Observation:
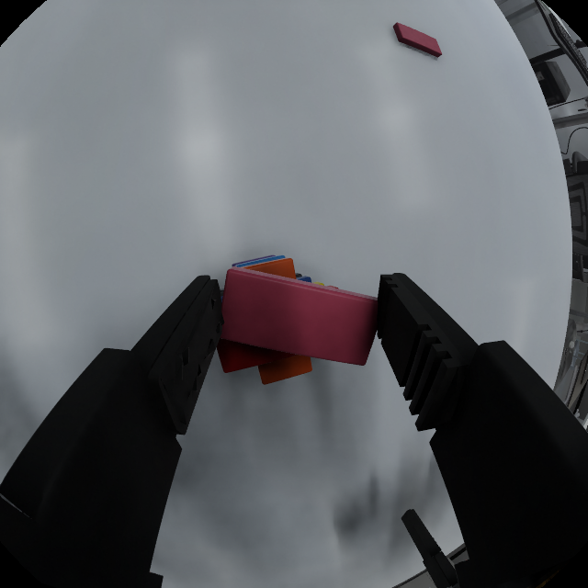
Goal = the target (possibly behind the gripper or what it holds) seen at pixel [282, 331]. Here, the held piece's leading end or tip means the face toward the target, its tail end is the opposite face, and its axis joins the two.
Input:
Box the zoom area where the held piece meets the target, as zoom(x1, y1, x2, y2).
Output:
zoom(150, 160, 420, 430)
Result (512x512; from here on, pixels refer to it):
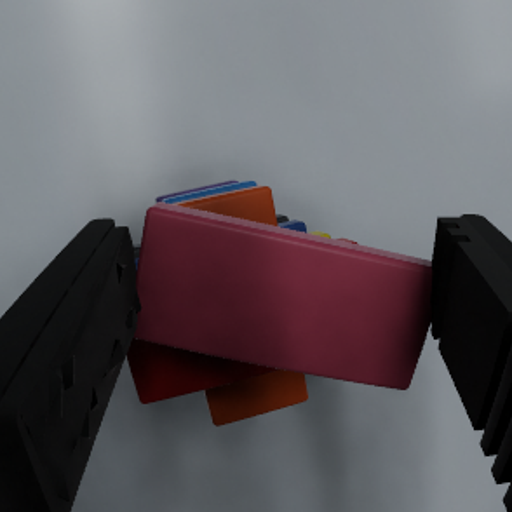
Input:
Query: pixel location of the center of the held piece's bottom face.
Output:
[284, 292]
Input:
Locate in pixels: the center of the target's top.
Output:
[251, 325]
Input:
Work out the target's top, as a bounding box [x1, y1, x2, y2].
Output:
[108, 239, 374, 408]
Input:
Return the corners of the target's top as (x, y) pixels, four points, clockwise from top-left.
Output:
[108, 297], [361, 239], [374, 345], [140, 408]
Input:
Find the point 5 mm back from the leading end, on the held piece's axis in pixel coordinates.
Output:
[285, 303]
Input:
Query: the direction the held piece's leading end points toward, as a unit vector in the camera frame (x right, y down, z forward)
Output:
[-0.01, -0.23, 0.97]
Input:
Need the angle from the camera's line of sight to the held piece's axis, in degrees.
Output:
18
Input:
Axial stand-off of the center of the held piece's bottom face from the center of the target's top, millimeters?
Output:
8 mm
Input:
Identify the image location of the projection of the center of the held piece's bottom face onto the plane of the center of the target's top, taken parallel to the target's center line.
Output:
[271, 282]
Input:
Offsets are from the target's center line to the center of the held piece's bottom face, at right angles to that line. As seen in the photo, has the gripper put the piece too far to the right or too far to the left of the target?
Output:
It has put it too far to the right.
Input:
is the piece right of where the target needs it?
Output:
yes
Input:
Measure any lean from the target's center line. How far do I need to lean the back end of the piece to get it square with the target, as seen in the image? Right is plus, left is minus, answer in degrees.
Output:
15°
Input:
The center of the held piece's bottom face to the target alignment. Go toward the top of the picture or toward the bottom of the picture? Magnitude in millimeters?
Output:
7 mm down
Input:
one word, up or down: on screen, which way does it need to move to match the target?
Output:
down
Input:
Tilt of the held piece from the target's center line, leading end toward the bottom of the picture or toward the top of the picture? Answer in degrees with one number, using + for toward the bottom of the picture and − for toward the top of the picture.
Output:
-4
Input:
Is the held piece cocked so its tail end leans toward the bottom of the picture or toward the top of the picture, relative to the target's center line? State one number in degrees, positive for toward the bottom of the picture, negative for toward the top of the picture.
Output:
+4
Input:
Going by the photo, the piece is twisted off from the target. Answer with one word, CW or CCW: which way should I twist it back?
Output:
CCW
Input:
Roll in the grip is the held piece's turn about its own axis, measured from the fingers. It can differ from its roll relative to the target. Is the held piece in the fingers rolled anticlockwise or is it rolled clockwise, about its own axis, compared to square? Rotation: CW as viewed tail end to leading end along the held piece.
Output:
clockwise
